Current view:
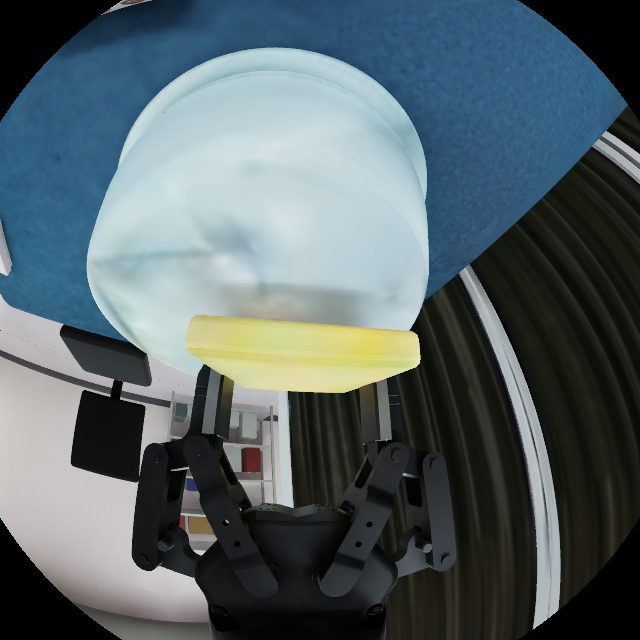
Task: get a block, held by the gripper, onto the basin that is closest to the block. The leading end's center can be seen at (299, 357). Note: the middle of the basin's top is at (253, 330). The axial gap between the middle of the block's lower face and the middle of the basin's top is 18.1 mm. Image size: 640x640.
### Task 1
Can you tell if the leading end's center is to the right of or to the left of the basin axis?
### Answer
Right
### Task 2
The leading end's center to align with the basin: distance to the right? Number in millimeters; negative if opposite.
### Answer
-23.1
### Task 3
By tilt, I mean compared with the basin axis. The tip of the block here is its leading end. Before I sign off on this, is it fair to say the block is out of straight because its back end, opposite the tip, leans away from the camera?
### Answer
Yes
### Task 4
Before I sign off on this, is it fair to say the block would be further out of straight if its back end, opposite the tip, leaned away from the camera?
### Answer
Yes
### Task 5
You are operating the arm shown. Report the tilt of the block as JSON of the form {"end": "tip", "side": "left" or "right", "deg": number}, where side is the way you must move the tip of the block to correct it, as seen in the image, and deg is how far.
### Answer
{"end": "tip", "side": "left", "deg": 4}
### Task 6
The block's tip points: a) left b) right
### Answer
b
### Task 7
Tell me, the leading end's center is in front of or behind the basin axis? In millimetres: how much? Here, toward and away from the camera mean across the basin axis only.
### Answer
5.7 mm in front
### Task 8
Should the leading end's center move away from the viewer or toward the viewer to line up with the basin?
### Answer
Away
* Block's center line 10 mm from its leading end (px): (298, 378)
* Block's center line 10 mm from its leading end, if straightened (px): (300, 377)
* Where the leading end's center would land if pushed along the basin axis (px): (298, 325)
